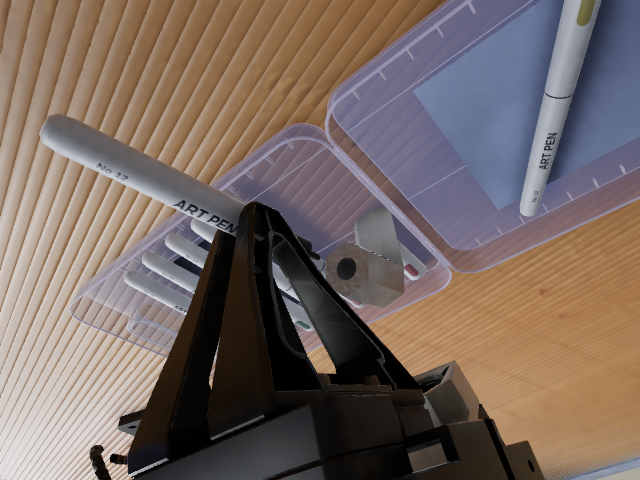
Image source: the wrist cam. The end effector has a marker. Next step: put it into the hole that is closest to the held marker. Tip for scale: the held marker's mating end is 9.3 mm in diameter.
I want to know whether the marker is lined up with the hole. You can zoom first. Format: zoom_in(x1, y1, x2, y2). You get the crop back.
zoom_in(300, 230, 400, 330)
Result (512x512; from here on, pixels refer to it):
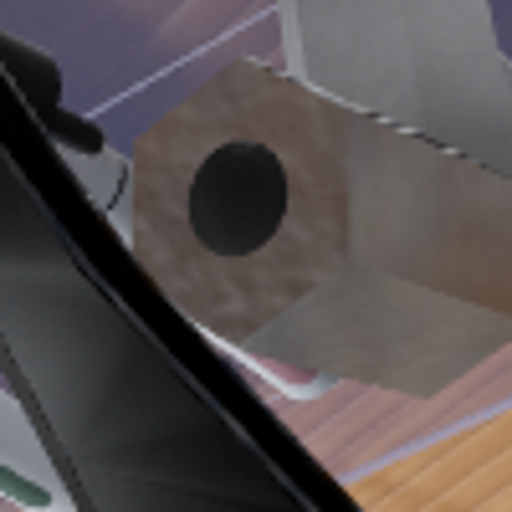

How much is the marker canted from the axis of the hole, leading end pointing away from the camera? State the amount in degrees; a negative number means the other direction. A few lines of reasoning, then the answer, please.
If it were straight, the marker would be seen about 38° from end-on
It's seen about 48° from end-on
Its back end leans 48 - 38 = 10° further from the camera, so its leading end points nearer to the camera
Final answer: -10

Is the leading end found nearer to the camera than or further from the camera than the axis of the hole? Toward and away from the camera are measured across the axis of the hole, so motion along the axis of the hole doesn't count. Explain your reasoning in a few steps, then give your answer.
Leading end at (100, 145), hole at (237, 198)
Gap along the axis ≈ 26.2 mm
Pushed straight in, it lands at (276, 208)
Its miss has a component of 39.7 px nearer to the camera
Scale that way ≈ 9.45 px/mm
Offset = 39.7 / 9.45 = 4.2 mm
Final answer: nearer
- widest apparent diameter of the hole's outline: 118 px
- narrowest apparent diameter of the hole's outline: 96 px
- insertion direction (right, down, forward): [0.58, 0.24, 0.77]
